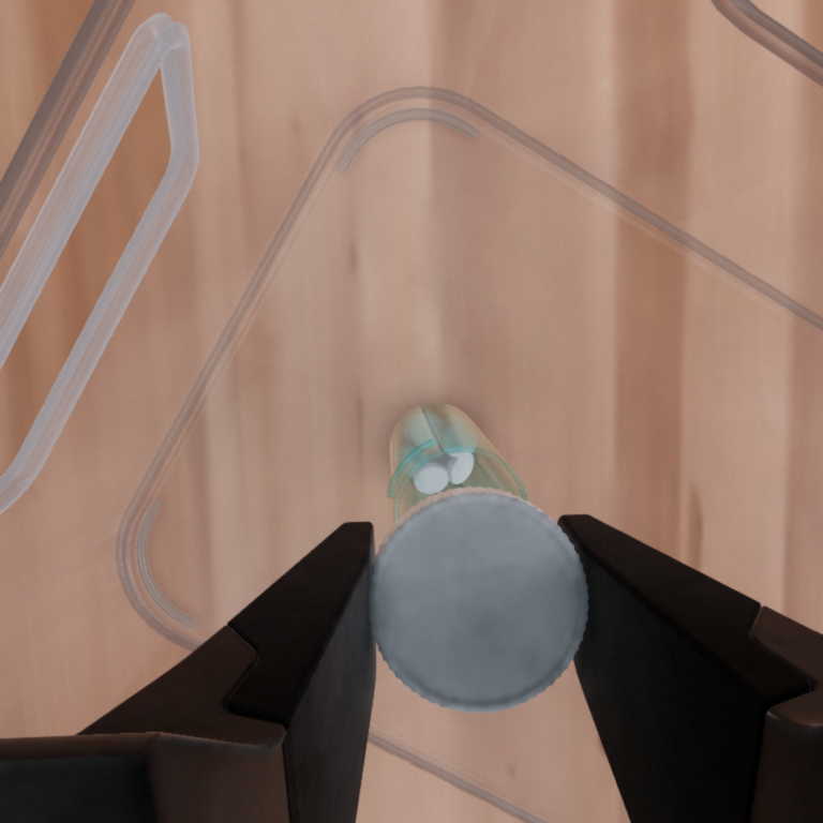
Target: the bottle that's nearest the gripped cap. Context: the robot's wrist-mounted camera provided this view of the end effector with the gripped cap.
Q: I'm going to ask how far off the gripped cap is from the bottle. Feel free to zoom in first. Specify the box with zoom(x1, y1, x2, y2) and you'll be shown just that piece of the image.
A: zoom(250, 420, 620, 790)
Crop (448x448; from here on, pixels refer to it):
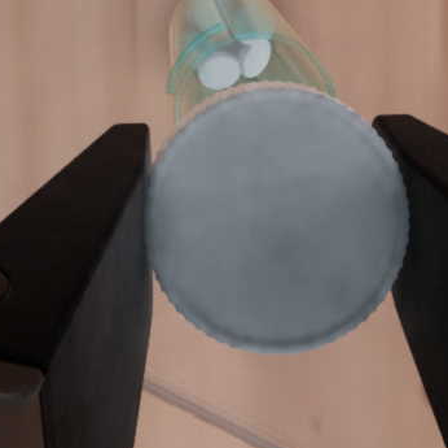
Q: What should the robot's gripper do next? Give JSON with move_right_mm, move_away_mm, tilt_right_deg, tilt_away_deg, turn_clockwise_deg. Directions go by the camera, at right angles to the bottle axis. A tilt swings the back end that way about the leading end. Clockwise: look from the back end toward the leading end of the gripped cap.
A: {"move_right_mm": 2.1, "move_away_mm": -0.3, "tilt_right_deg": -1, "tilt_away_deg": 8, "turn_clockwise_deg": 0}
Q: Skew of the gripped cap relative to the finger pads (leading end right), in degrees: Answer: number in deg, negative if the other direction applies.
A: 0
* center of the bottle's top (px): (256, 113)
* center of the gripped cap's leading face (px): (270, 206)
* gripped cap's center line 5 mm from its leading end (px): (275, 218)
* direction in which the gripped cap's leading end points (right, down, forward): [-0.01, 0.00, 1.00]
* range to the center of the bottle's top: 13.1 cm
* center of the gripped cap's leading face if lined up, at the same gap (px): (289, 197)
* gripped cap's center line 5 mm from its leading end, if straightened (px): (276, 225)
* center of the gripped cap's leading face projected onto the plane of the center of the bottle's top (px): (242, 120)
